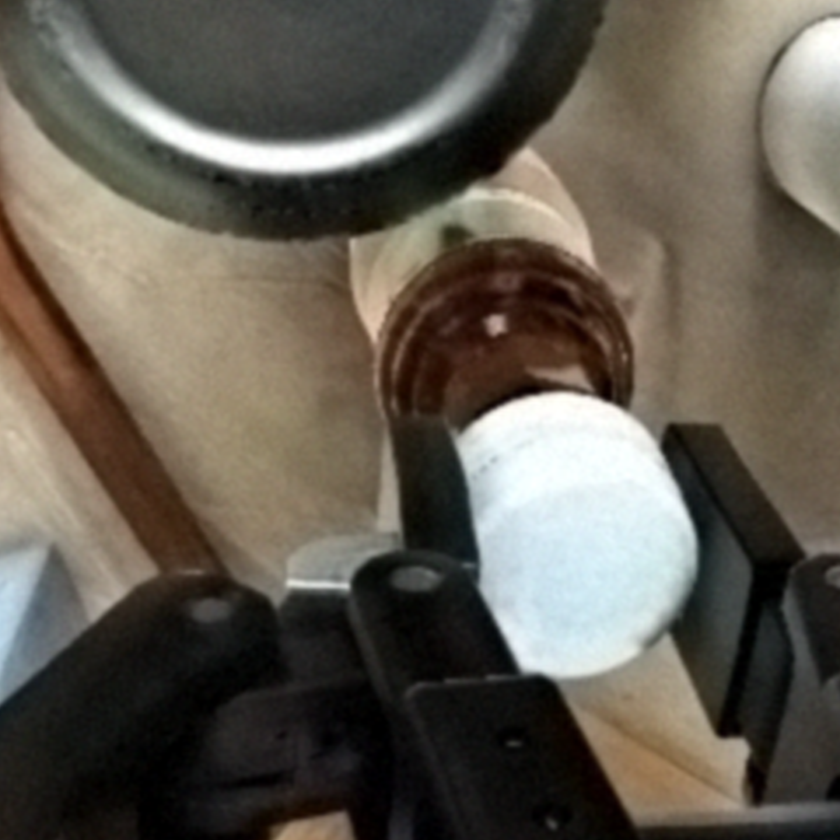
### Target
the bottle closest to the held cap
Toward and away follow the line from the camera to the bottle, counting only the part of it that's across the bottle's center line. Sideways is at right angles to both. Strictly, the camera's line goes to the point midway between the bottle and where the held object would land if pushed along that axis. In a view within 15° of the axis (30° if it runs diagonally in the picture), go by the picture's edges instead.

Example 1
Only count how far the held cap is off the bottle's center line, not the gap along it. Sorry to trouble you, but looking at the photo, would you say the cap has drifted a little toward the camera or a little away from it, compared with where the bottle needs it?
toward
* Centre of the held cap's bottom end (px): [549, 501]

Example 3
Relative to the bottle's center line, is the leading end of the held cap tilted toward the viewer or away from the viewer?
Toward

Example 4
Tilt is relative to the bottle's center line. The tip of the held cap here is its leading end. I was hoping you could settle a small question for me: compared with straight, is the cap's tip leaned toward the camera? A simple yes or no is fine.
Yes

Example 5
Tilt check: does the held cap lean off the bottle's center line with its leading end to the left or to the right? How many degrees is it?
Left, 1°

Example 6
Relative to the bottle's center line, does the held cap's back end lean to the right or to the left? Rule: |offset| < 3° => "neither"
neither
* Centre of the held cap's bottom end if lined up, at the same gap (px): [560, 538]
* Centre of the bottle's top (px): [533, 456]
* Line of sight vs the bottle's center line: 23°
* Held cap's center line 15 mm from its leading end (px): [571, 563]
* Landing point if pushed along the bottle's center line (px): [523, 423]
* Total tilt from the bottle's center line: 5°
